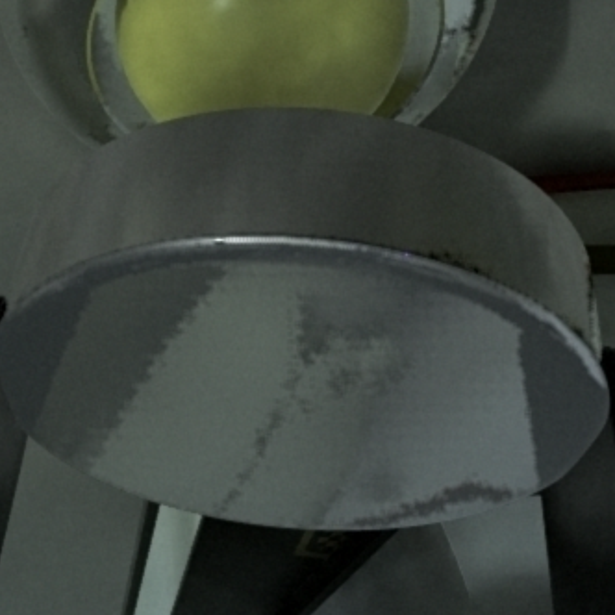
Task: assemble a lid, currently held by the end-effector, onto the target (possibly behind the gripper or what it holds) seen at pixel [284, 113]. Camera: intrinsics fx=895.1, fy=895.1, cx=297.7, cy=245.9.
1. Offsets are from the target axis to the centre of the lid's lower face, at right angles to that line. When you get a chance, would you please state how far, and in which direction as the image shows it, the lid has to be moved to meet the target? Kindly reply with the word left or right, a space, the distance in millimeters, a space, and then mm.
right 3.0 mm
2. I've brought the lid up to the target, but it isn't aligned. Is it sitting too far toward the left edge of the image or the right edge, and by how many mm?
The left edge, 3.0 mm
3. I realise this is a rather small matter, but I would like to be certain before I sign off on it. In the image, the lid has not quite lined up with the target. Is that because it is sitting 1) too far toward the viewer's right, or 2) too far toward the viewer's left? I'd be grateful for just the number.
2
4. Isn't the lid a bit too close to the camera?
No
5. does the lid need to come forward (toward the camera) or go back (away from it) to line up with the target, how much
forward, 1.6 mm
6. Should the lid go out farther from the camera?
No
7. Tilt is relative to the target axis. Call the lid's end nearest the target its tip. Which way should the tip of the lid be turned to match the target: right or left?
Left
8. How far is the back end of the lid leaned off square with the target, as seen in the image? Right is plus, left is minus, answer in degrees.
-14°
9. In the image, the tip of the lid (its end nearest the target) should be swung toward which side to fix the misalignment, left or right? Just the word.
left
